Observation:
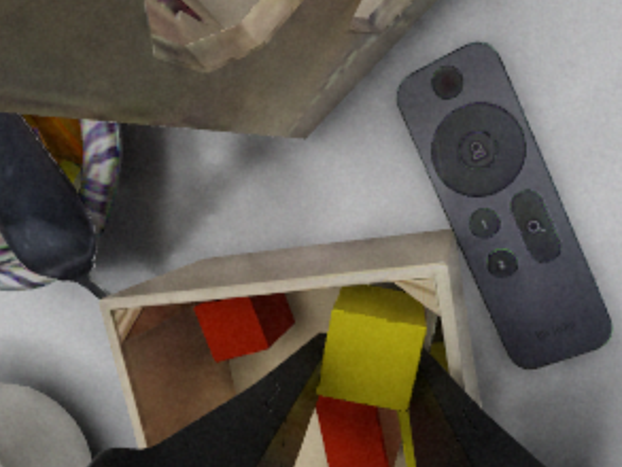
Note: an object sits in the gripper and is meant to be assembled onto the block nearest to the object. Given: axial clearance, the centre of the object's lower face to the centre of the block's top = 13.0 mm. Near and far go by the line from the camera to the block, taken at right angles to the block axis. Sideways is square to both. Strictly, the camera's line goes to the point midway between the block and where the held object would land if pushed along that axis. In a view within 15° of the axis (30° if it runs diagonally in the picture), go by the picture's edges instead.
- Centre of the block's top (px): (398, 319)
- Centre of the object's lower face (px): (376, 324)
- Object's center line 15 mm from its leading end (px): (373, 343)
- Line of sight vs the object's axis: 24.9°
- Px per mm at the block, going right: 2.5
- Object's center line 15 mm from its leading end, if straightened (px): (365, 342)
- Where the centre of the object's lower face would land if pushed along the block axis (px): (383, 311)
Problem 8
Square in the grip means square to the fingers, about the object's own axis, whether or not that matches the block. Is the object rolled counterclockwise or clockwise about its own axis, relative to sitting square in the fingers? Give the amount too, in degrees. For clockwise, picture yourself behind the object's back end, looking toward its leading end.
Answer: 1.9° clockwise
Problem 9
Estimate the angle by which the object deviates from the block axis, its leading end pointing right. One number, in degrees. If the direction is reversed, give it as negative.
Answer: -9.0
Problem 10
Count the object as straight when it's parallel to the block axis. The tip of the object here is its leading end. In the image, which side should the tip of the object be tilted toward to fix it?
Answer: Right
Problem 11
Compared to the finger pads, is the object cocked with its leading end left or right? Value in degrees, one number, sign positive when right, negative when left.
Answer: 3.4
